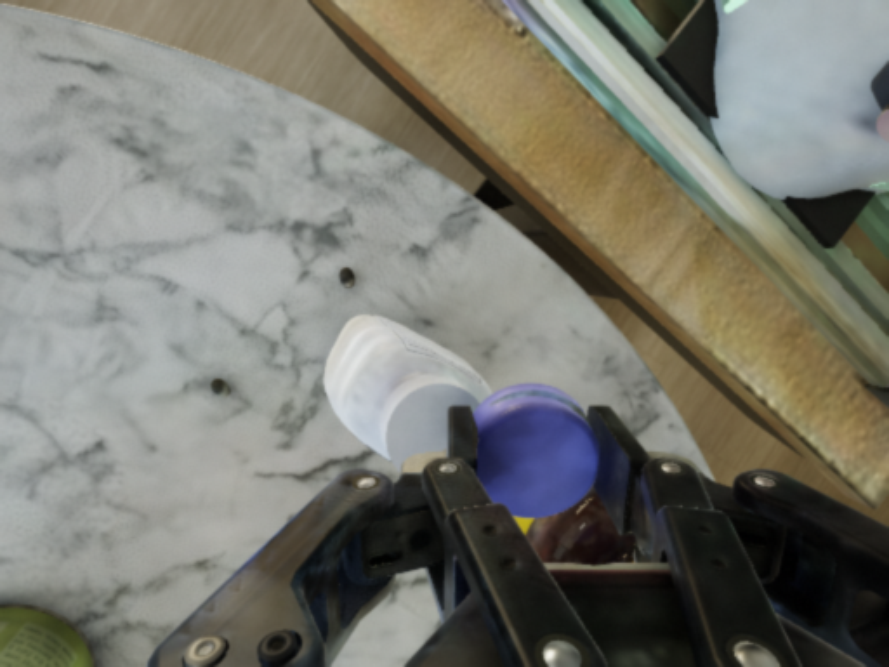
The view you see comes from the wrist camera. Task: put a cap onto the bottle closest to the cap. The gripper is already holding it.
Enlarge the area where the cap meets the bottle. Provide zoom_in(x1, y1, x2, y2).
zoom_in(330, 297, 700, 667)
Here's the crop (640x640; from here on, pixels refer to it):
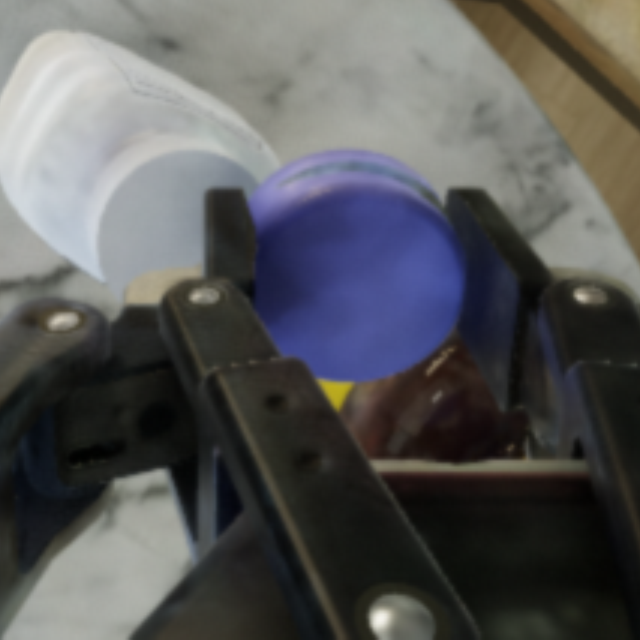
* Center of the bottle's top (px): (187, 239)
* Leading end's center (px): (341, 244)
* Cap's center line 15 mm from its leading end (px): (355, 295)
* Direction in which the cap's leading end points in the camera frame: [-0.01, -0.38, 0.93]
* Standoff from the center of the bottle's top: 1.43 cm
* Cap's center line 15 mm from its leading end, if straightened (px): (374, 273)
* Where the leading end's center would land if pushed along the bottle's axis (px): (314, 222)

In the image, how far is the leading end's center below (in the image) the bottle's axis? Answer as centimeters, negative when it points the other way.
-0.18

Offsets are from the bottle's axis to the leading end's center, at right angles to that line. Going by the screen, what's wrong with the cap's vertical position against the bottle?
It's high

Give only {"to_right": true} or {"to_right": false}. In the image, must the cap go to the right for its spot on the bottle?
{"to_right": false}

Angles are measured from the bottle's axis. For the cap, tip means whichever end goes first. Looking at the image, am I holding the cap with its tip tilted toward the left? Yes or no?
No

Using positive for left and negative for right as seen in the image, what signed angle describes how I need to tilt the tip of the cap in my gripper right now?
11°

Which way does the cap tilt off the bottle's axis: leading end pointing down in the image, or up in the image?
Up
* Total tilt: 19 degrees
